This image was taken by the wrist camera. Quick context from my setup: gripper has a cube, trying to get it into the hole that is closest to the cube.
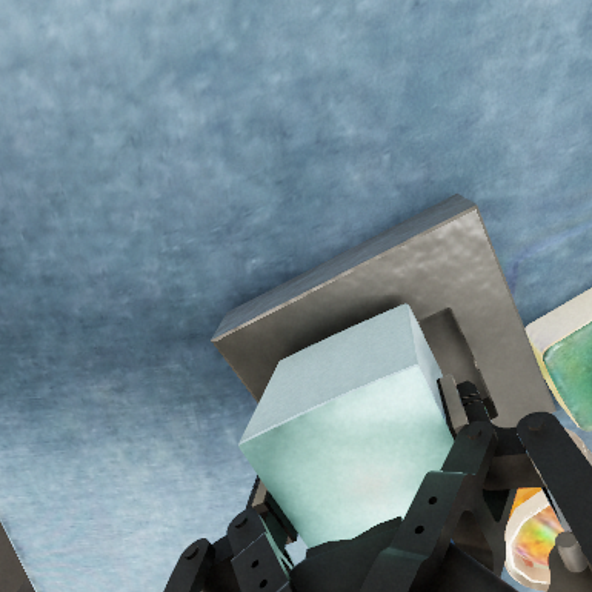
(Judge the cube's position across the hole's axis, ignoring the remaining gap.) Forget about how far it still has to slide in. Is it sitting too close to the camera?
Yes
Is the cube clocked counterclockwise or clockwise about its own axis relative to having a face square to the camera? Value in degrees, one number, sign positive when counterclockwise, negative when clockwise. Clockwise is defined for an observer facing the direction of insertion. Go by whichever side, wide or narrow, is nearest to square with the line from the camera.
27
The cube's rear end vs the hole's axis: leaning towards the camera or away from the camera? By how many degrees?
towards, 4 degrees
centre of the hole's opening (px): [413, 393]
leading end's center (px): [372, 389]
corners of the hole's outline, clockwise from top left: [318, 368], [450, 305], [500, 415], [381, 467]
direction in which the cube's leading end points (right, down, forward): [0.03, -0.37, 0.93]
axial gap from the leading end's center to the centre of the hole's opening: 13 mm
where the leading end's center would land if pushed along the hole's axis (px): [371, 376]
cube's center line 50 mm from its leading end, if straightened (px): [382, 455]
